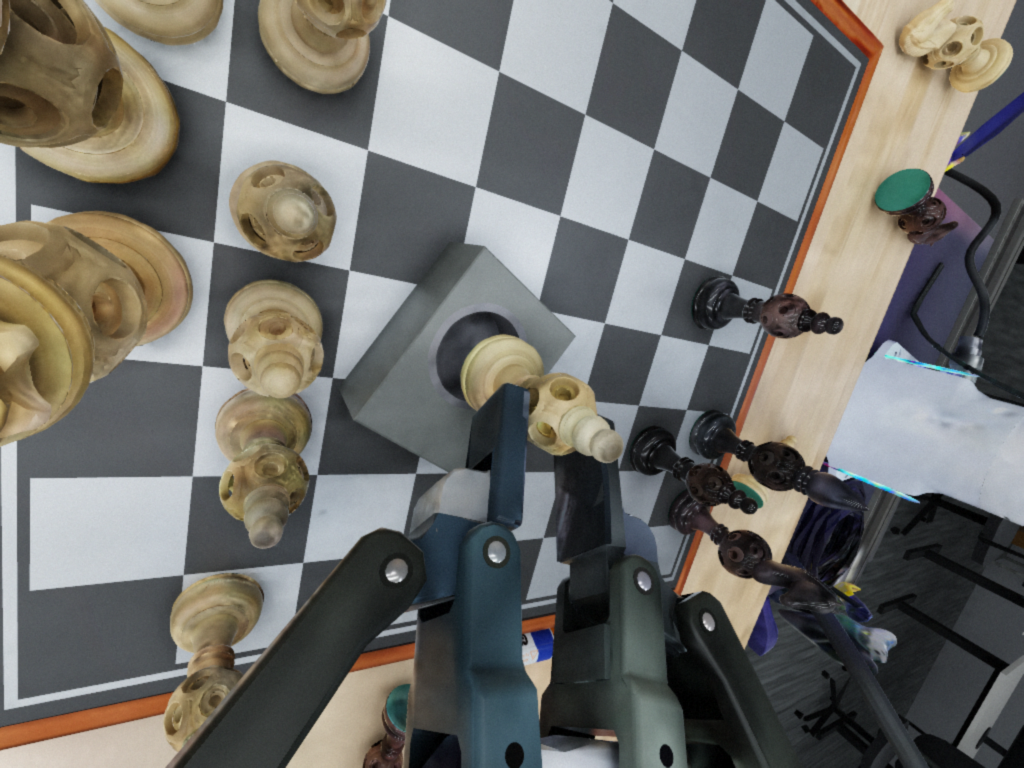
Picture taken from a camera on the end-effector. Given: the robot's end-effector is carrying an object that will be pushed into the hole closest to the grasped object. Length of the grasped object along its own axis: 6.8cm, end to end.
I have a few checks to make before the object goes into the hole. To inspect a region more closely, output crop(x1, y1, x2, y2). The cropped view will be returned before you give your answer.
crop(350, 230, 700, 580)
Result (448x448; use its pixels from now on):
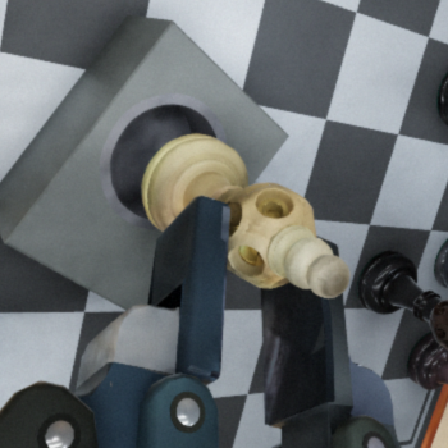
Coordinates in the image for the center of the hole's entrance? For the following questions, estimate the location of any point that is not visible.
(167, 163)
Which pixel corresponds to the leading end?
(189, 184)
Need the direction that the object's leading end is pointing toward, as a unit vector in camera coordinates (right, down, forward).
[-0.42, -0.27, 0.87]
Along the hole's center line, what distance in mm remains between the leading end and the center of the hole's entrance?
2.4 mm
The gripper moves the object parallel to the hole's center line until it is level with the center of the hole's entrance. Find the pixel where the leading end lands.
(185, 182)
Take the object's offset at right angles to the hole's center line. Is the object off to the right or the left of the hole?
It's off to the right.
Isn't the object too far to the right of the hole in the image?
Yes
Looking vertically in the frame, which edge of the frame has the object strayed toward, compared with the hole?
The bottom edge
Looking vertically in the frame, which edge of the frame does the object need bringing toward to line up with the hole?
The top edge
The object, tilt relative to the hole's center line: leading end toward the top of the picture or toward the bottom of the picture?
down
